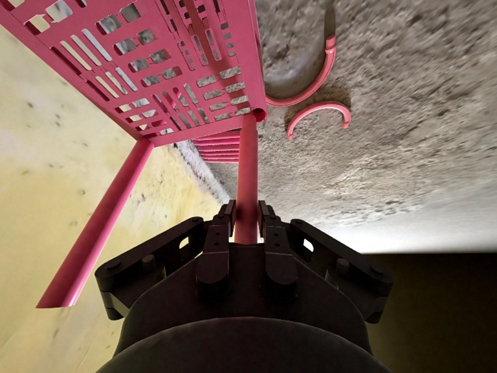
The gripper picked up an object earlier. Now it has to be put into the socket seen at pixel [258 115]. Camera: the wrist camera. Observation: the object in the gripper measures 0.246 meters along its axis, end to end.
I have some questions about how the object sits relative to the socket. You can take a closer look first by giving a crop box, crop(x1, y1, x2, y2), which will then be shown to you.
crop(210, 70, 310, 170)
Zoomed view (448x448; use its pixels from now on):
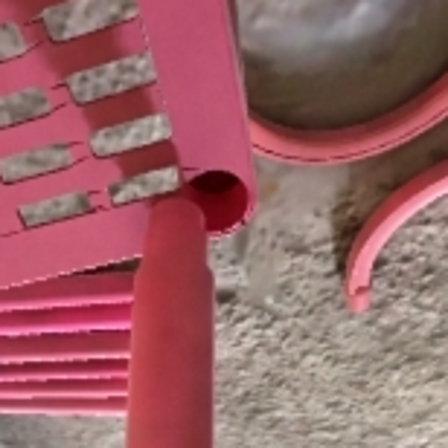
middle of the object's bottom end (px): (176, 220)
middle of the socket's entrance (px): (215, 202)
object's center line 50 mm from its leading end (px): (172, 353)
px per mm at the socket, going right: 3.2
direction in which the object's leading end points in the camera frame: [0.03, -0.94, 0.35]
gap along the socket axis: 5.0 mm
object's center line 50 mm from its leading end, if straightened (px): (174, 329)
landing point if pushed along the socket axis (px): (176, 211)
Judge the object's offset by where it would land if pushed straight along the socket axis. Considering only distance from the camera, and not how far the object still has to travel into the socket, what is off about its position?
It is too far from the camera
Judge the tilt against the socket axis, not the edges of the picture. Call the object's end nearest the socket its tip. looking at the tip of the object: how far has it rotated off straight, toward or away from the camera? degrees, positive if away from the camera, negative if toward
-11°
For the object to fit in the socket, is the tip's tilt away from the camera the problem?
No
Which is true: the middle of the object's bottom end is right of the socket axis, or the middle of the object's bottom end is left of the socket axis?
left
